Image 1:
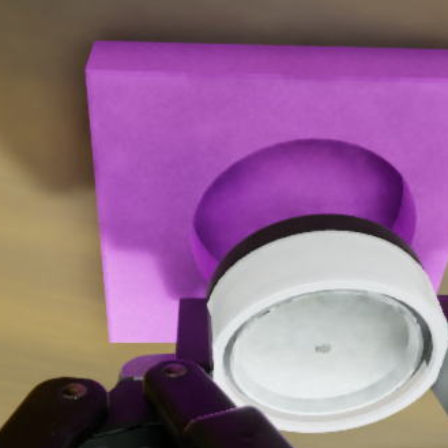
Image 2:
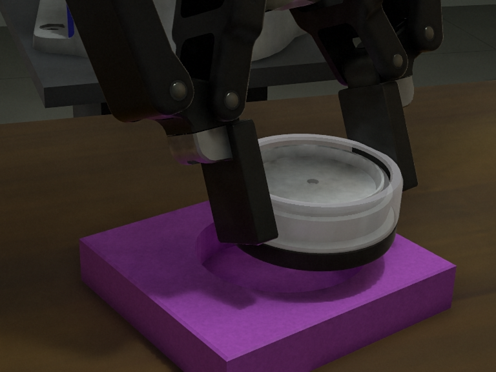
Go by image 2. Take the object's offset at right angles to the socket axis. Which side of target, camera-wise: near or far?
Near.

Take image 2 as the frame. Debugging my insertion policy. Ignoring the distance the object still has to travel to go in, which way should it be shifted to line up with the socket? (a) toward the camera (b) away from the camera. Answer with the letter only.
b

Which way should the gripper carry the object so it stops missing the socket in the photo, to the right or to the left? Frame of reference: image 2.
It should carry it to the left.
